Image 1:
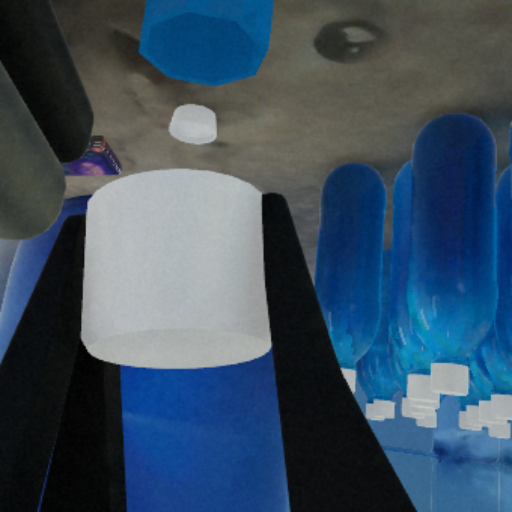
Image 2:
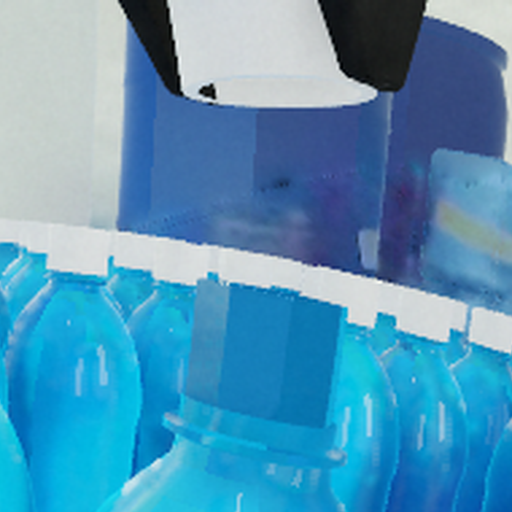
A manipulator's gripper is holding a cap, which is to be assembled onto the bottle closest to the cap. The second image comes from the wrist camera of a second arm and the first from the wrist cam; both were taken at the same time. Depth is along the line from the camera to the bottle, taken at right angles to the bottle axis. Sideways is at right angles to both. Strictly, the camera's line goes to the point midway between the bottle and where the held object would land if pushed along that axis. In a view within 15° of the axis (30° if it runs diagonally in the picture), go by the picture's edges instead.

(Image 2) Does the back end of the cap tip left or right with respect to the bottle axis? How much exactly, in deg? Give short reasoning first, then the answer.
Leading end at x=279, y=92
10 mm back along its center line: x=271, y=34
If it were straight, that would be at x=282, y=35
The difference has a component of 11.4 px left
At about 6.51 px/mm, that's 11.4 / 6.51 = 1.8 mm
Its back end leans asin(1.8 / 10) = 10° that way, so its leading end points right
=> left, 10°

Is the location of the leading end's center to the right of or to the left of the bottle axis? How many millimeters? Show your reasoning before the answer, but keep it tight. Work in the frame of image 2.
Leading end at x=279, y=92, bottle at x=274, y=291
Gap along the axis ≈ 34.1 mm
Pushed straight on, it lands at x=262, y=289
Its miss has a component of 11.5 px left
Scale that way ≈ 6.21 px/mm
Offset = 11.5 / 6.21 = 1.9 mm
=> left, 1.9 mm

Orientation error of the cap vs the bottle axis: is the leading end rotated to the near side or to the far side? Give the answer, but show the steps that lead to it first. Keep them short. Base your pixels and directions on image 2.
If it were straight, the cap would be seen about 98° from end-on
It's seen about 101° from end-on
Its back end leans 101 - 98 = 3° to the far side, so its leading end points to the near side
=> near side

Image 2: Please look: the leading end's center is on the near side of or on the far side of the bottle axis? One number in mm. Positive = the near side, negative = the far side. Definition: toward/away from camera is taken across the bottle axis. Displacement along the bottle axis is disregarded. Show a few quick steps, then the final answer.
Image 2: leading end at x=279, y=92, bottle at x=274, y=291
Image 1: leading end at x=176, y=212, bottle at x=201, y=50
Let g be the gap along the axis, d the offset away from image 2's camera, and s the offset to the right in image 2
s ≈ -1.9 mm
In image 2 it looks 34.0 mm out along the axis: 1.0 g + 0.03 d = 34.0
In image 1 it looks 0.0 mm across the axis (right is positive): 0.77 d - 0.64 s = 0.0
Solving: g = 34.0 mm, d = -1.6 mm
=> 1.6

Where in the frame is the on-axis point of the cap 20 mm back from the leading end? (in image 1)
x=178, y=326

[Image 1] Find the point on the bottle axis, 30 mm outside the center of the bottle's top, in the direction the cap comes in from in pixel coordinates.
x=179, y=195

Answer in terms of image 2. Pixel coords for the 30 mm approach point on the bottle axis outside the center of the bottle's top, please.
x=289, y=118

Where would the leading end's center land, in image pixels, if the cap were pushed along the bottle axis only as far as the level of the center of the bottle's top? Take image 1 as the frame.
x=202, y=42

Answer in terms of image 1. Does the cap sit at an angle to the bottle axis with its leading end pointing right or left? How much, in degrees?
left, 9°
